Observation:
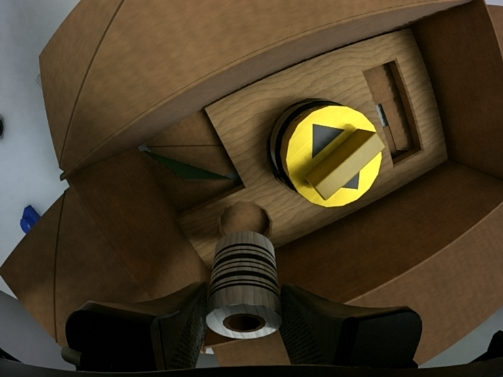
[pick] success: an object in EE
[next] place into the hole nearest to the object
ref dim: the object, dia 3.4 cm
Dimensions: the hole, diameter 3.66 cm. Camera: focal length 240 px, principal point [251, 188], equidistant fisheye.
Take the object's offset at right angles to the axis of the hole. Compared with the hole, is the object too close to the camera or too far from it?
Too close

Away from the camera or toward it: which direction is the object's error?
Toward the camera.

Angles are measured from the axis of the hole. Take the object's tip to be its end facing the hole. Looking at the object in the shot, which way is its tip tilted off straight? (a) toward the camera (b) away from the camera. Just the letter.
a

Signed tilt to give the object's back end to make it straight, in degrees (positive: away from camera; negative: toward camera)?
-11°

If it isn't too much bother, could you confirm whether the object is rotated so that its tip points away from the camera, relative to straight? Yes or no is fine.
No
